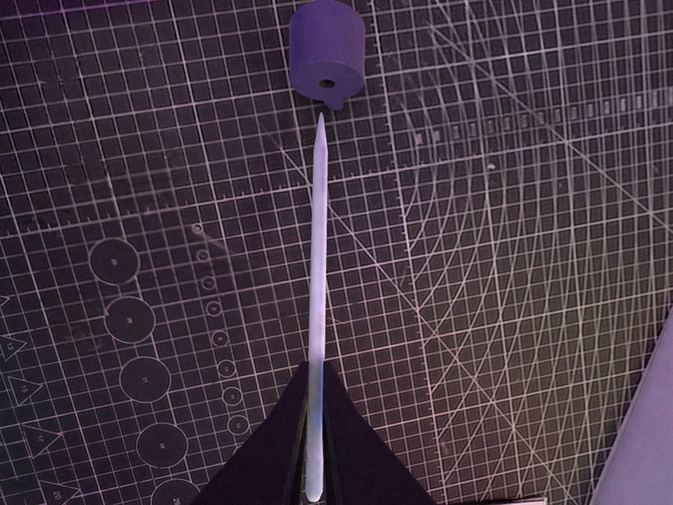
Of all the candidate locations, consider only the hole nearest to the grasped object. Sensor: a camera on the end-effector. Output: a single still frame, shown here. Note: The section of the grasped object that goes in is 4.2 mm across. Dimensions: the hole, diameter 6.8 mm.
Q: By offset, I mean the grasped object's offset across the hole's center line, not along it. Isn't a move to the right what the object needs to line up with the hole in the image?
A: Yes
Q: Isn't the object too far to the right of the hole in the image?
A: No
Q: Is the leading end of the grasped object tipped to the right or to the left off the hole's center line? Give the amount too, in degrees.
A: Right, 0.5°
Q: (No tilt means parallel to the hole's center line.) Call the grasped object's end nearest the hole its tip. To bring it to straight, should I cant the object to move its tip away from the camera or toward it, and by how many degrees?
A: Tip toward the camera, 14.3°
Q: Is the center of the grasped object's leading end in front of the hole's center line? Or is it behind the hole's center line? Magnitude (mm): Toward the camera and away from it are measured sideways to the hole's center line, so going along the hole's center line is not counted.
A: Behind, 4.1 mm
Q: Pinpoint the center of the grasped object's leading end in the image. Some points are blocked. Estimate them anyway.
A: (321, 113)
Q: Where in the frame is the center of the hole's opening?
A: (327, 83)
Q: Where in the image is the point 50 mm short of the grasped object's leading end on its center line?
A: (319, 220)
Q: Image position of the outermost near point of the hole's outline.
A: (327, 79)
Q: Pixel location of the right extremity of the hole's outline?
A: (334, 84)
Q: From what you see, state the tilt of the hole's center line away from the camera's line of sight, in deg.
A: 63.3°
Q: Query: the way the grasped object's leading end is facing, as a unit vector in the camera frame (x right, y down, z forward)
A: [0.01, -0.99, 0.15]
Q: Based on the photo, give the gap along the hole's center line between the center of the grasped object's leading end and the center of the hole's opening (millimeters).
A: 10.4 mm
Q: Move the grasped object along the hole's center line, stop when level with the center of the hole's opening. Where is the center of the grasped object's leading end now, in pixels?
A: (321, 88)
